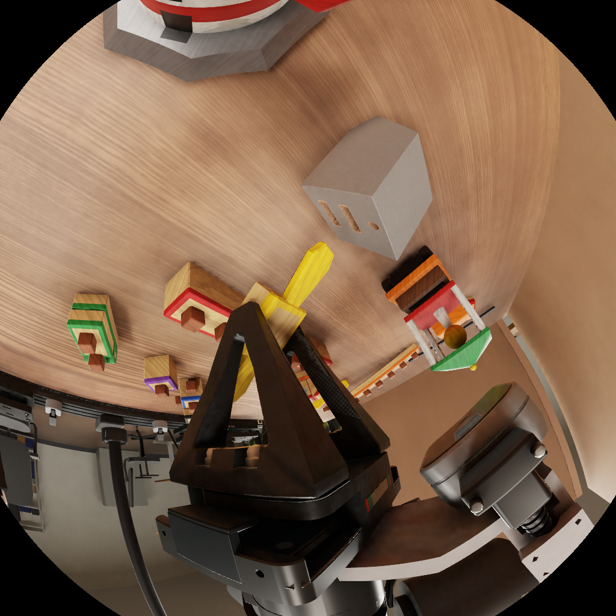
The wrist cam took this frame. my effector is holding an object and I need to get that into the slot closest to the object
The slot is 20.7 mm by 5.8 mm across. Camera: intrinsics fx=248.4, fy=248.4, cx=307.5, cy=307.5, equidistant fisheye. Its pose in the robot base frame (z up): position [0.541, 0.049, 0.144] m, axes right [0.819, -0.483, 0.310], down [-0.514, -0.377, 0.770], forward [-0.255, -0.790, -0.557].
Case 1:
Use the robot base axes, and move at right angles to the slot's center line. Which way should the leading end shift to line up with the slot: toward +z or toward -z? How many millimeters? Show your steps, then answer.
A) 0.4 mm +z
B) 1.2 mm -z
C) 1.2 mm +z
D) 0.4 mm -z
Move to the right ≈ 1.3 mm, along [0.36, -0.67, 0.65]
Move further from the camera ≈ 3.6 mm, along [-0.32, -0.75, -0.58]
z: 1.3 × 0.65 + 3.6 × -0.58 = -1.2 mm
Answer: B

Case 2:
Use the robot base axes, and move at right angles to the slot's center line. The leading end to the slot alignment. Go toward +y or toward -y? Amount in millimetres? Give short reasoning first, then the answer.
Move to the right ≈ 1.3 mm, along [0.36, -0.67, 0.65]
Move further from the camera ≈ 3.6 mm, along [-0.32, -0.75, -0.58]
y: 1.3 × -0.67 + 3.6 × -0.75 = -3.6 mm
Answer: -y, 3.6 mm

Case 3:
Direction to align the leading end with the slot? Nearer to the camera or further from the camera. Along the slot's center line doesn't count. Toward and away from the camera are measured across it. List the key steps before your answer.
Leading end at x=327, y=247, slot at x=350, y=219
Gap along the axis ≈ 21.2 mm
Pushed straight in, it lands at x=350, y=215
Its miss has a component of 2.9 px nearer to the camera
Scale that way ≈ 0.81 px/mm
Offset = 2.9 / 0.81 = 3.6 mm
Answer: Further

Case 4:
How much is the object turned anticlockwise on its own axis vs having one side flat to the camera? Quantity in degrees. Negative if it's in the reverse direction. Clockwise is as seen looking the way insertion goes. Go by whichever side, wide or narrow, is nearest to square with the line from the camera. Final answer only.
32

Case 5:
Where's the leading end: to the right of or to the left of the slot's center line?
Left

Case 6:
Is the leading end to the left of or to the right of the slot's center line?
Left

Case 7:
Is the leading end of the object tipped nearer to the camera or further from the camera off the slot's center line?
Nearer

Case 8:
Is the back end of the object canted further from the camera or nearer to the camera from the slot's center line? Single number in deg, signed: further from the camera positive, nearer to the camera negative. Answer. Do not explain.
5

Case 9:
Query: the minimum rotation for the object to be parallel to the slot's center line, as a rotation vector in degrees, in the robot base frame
[-2, 3, -3]

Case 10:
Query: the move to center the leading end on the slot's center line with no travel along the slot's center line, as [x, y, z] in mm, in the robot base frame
[-0.7, -3.5, -1.2]

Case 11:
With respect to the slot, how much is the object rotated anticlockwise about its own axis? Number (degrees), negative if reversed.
-9

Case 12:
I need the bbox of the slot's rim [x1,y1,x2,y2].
[339, 205, 360, 232]

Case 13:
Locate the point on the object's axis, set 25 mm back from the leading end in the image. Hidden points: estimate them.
x=298, y=289

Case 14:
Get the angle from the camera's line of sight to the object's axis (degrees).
78°

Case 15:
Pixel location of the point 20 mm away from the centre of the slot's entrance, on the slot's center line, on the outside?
x=329, y=248

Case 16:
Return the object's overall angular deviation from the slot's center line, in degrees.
5°
